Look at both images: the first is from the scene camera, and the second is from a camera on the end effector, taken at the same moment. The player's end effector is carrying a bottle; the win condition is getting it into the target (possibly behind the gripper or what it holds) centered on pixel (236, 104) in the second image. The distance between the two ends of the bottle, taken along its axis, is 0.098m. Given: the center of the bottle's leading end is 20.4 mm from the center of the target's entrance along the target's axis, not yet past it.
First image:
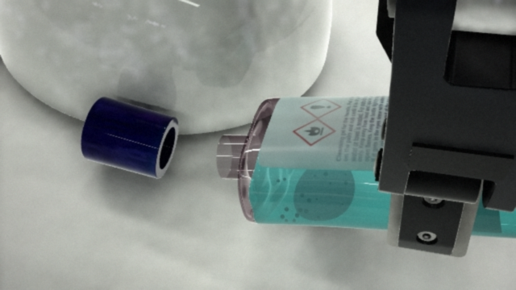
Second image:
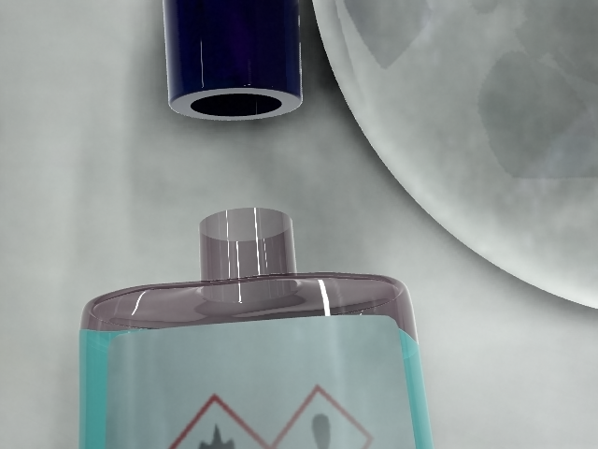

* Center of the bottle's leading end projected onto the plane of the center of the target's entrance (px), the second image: (237, 100)
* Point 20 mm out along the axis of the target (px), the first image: (222, 162)
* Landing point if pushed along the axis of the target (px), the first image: (167, 142)
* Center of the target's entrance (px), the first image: (167, 148)
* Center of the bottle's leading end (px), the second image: (245, 225)
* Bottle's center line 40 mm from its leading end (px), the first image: (341, 159)
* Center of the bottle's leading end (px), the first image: (224, 156)
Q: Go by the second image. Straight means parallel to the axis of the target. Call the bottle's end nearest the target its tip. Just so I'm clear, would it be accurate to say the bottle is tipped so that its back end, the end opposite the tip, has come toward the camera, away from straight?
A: Yes
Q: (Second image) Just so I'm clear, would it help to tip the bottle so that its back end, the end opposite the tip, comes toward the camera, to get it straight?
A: No
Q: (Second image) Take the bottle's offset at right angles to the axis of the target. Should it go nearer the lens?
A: No
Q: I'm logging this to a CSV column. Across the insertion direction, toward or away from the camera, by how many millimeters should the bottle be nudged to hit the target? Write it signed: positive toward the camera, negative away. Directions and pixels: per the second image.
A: -2.6
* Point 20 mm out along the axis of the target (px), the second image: (244, 223)
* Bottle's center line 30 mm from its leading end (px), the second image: (258, 421)
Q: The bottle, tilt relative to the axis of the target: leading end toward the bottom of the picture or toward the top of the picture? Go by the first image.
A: Down
